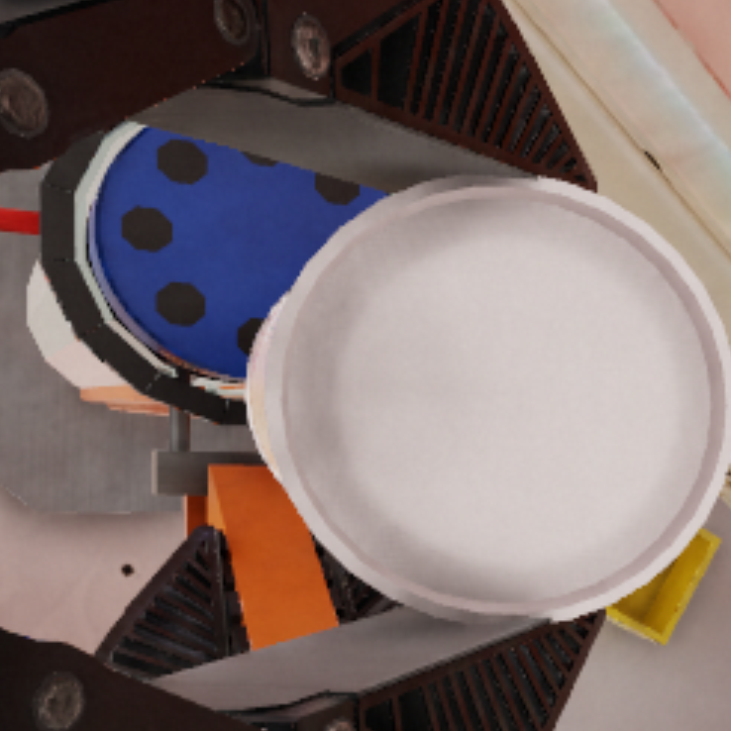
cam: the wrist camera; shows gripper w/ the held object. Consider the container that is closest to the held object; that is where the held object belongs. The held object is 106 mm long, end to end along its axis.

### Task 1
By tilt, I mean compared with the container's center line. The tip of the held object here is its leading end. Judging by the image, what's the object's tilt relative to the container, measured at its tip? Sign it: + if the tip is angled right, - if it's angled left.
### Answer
7°
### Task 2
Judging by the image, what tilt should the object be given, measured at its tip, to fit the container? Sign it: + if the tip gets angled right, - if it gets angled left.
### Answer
-7°
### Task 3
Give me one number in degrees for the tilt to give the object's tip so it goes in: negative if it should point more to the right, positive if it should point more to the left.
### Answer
+7°
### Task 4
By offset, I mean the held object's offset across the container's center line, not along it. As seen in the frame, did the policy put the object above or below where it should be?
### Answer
Below
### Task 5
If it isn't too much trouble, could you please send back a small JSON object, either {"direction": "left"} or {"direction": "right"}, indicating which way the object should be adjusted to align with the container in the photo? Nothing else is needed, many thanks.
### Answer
{"direction": "left"}
